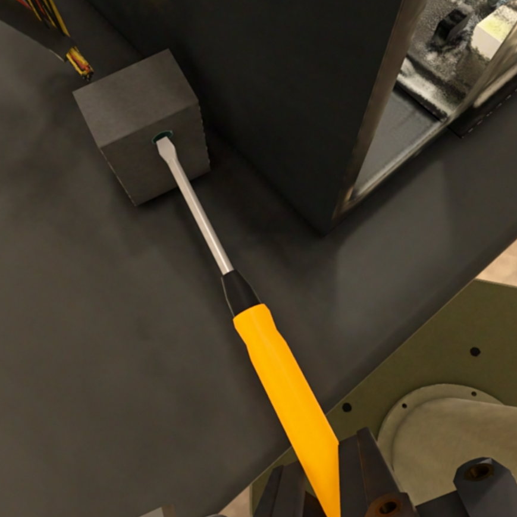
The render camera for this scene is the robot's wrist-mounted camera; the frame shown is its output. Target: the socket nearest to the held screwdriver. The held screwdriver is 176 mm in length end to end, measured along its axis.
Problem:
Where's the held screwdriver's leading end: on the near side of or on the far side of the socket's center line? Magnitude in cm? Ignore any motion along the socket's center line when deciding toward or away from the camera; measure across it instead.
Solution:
Near side, 0.16 cm

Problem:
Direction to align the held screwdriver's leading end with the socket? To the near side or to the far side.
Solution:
Far side

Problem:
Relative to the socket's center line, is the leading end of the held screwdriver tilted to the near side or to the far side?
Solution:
Far side

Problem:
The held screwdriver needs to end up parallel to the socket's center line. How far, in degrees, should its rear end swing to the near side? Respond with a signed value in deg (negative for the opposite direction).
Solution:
-2

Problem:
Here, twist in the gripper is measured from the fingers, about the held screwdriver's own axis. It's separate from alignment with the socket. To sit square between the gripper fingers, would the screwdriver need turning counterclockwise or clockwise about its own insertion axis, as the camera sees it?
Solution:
Counterclockwise

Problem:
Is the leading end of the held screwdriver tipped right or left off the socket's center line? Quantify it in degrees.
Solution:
Right, 1°

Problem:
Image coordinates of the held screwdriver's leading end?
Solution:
[161, 139]

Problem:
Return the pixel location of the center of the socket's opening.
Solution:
[162, 137]

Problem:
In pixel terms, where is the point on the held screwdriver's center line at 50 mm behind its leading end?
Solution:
[206, 228]

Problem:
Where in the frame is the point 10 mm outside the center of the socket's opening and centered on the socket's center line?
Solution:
[171, 153]

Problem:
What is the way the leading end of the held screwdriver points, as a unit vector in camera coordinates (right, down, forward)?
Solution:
[-0.43, -0.86, 0.29]

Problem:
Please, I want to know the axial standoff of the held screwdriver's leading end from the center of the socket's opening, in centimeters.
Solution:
0.20 cm

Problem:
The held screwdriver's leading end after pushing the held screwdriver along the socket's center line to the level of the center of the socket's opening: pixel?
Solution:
[159, 136]
